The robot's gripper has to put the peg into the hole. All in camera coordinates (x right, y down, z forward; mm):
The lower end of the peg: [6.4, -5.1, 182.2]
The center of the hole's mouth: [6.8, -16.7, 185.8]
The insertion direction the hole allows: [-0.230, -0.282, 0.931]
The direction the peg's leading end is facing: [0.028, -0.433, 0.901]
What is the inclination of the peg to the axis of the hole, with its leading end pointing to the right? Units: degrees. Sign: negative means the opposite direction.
14.7
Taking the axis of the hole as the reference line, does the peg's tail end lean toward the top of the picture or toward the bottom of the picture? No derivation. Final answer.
Down
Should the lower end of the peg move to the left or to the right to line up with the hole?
Right
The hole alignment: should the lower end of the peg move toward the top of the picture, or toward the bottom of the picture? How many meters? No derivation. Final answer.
0.010 m up
